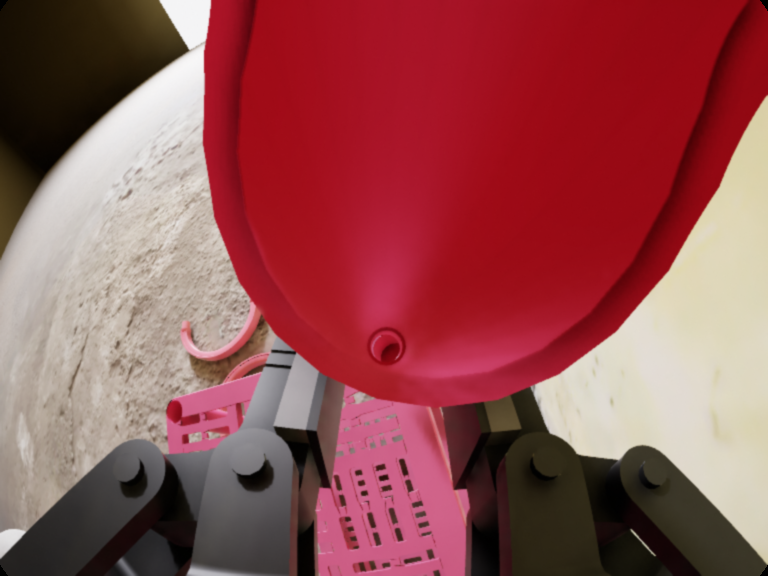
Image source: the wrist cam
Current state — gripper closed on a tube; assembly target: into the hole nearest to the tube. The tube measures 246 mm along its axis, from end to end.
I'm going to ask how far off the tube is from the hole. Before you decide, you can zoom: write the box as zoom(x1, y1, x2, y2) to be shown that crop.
zoom(290, 280, 430, 420)
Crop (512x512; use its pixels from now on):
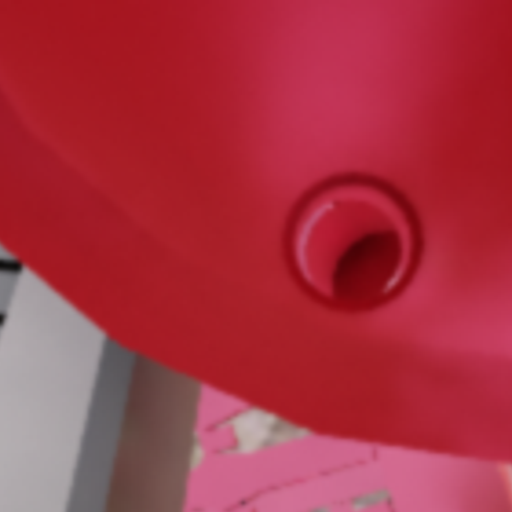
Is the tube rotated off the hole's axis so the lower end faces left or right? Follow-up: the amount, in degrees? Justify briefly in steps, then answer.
Lower end at [350, 250]
50 mm back along its center line: [356, 232]
If it were straight, that would be at [268, 145]
The difference has a component of 83.8 px right
At about 7.25 px/mm, that's 83.8 / 7.25 = 11.6 mm
Its top leans asin(11.6 / 50) = 13° that way, so its lower end points left
Final answer: Left, 13 deg
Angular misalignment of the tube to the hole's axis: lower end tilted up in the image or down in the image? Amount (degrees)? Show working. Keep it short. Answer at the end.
Lower end at [350, 250]
50 mm back along its center line: [356, 232]
If it were straight, that would be at [268, 145]
The difference has a component of 86.4 px down in the image
At about 7.0 px/mm, that's 86.4 / 7.0 = 12.3 mm
Its top leans asin(12.3 / 50) = 14° that way, so its lower end points up in the image
Final answer: Up, 14 deg
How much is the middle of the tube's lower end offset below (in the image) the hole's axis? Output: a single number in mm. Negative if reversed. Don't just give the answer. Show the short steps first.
Lower end at [350, 250], hole at [360, 250]
Gap along the axis ≈ 13.2 mm
Pushed straight in, it lands at [366, 270]
Its miss has a component of 20.5 px down in the image
Scale that way ≈ 5.17 px/mm
Offset = 20.5 / 5.17 = 4.0 mm
Final answer: 4.0
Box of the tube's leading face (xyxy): [298, 198, 401, 301]
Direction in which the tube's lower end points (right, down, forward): [-0.01, 0.23, 0.97]
